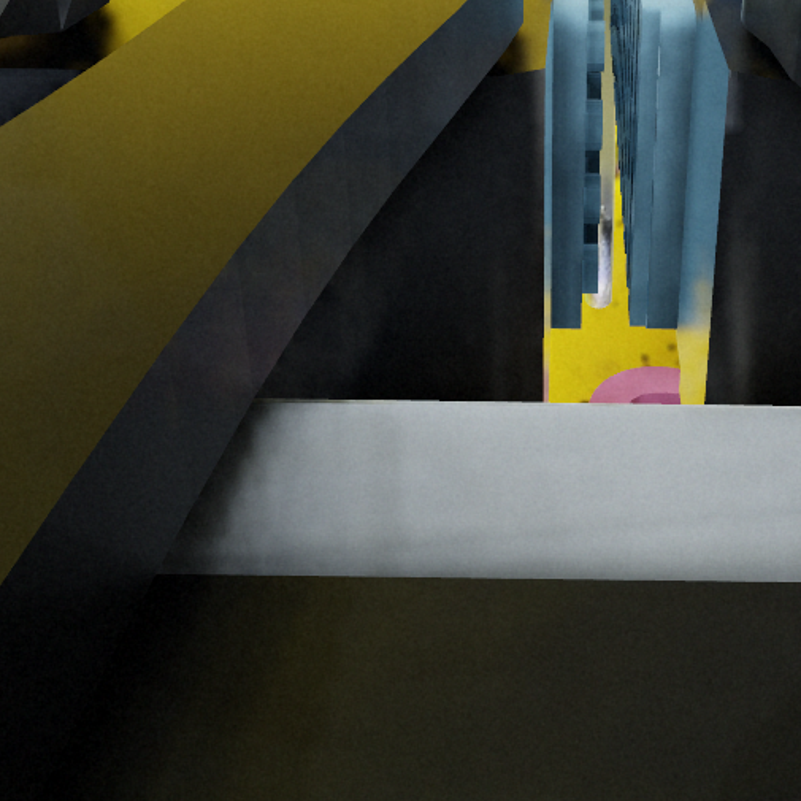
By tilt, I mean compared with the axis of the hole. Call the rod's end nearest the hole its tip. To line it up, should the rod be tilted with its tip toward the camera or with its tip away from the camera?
Tilt it 3° with its tip away from the camera.
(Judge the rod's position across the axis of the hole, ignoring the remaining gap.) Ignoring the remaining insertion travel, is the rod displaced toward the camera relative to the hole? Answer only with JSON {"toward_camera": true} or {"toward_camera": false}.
{"toward_camera": false}
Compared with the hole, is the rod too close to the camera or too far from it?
Too far
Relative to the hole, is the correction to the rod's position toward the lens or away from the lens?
Toward the lens
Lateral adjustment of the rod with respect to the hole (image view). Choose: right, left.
Right
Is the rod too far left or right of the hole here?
left
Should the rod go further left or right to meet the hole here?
right
